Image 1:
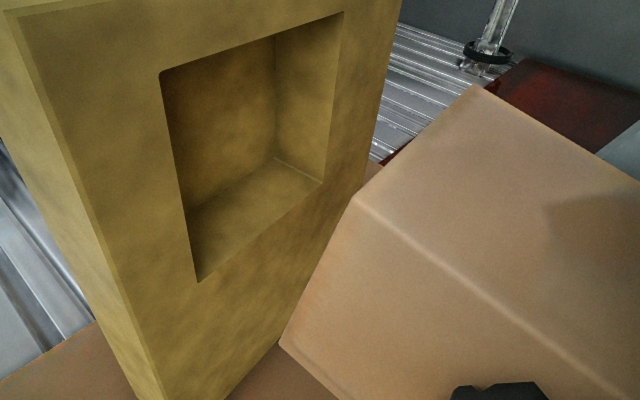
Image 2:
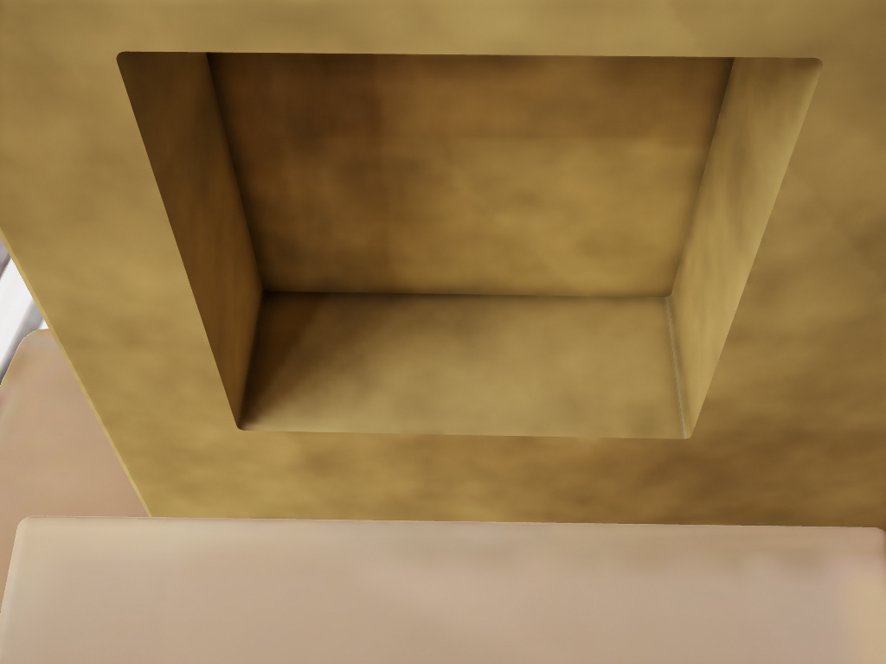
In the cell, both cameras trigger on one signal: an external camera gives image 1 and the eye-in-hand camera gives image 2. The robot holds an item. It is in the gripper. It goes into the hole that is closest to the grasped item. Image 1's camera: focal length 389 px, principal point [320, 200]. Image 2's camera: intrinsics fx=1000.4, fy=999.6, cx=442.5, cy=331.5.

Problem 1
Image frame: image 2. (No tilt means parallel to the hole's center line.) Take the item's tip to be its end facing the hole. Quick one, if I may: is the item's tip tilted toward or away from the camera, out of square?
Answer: Toward

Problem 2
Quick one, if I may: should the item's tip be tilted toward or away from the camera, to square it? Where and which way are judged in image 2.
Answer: Away

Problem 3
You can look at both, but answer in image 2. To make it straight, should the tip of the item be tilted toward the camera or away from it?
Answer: The tip should be tilted 12° away from the camera.

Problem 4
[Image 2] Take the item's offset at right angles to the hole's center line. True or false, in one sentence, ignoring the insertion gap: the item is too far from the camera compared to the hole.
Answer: True, it is too far from the camera.
